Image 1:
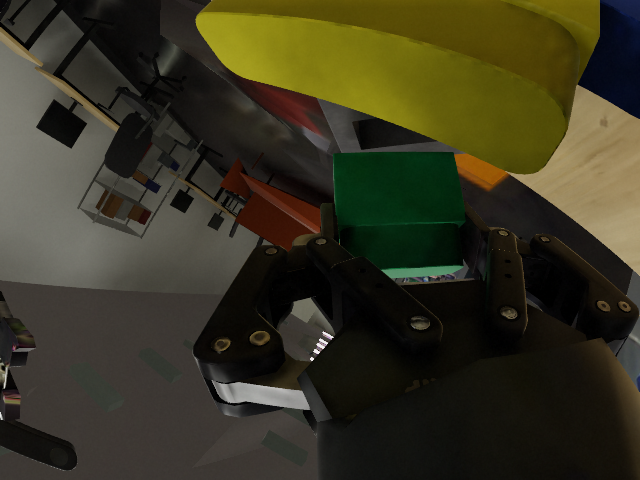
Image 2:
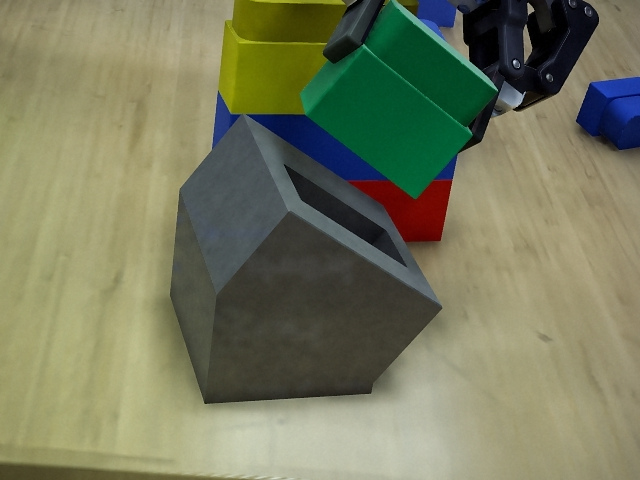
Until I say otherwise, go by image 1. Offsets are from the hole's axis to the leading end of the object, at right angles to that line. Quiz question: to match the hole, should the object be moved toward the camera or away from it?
Away from it
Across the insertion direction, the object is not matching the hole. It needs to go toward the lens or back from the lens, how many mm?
Back from the lens, 8.8 mm.
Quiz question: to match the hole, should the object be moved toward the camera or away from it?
Away from it
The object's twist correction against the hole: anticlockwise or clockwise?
The twist correction is anticlockwise.
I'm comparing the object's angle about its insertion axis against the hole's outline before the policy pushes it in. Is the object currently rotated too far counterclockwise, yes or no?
No.
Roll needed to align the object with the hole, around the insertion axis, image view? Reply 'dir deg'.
ccw 12.6
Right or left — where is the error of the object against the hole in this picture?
Left
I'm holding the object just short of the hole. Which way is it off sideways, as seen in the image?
Left.
